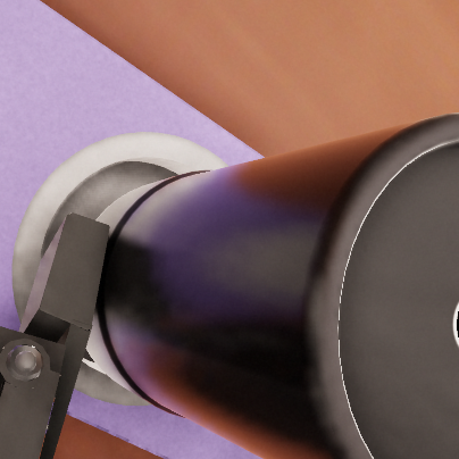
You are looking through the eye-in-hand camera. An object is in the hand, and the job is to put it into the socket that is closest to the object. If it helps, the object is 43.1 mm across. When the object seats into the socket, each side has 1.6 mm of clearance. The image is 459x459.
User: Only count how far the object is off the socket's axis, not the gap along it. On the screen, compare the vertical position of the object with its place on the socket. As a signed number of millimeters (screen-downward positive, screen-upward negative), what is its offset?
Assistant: +2.5 mm
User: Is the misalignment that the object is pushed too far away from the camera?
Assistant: Yes
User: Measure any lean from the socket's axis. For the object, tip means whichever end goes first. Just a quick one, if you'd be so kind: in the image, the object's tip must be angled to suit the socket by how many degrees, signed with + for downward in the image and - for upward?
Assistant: -4°
